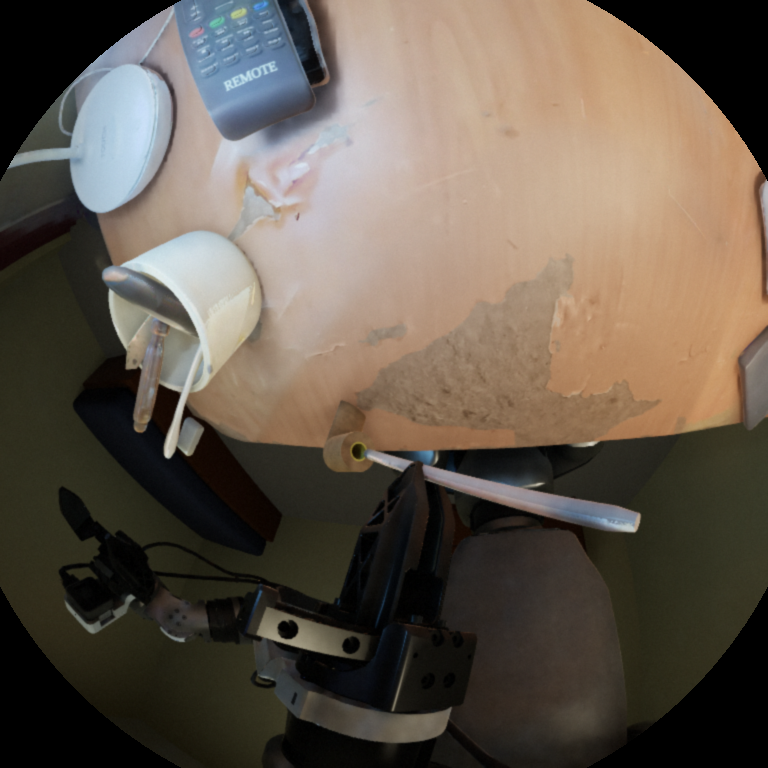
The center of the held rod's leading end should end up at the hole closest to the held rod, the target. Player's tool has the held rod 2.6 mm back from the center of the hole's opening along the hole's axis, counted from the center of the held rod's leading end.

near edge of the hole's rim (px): (351, 452)
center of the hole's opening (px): (358, 451)
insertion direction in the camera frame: [-0.57, 0.25, 0.78]

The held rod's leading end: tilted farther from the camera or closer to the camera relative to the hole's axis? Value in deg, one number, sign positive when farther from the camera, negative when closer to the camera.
11.5

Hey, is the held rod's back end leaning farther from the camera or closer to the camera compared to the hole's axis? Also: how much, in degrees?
11.5° closer
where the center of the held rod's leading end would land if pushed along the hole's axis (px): (366, 454)
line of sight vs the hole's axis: 30.6°
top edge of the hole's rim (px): (358, 443)
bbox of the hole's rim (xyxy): [351, 443, 365, 459]
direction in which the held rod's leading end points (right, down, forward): [-0.42, 0.09, 0.90]

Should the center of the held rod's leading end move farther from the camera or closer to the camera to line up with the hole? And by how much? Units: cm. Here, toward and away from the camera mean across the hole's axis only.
0.6 cm closer

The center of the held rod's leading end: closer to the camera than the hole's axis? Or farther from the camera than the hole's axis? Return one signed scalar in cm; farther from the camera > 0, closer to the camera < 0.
0.6

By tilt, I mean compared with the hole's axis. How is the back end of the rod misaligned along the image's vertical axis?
Tilted down
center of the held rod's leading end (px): (368, 453)
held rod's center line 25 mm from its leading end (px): (383, 459)
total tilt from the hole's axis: 14.9°
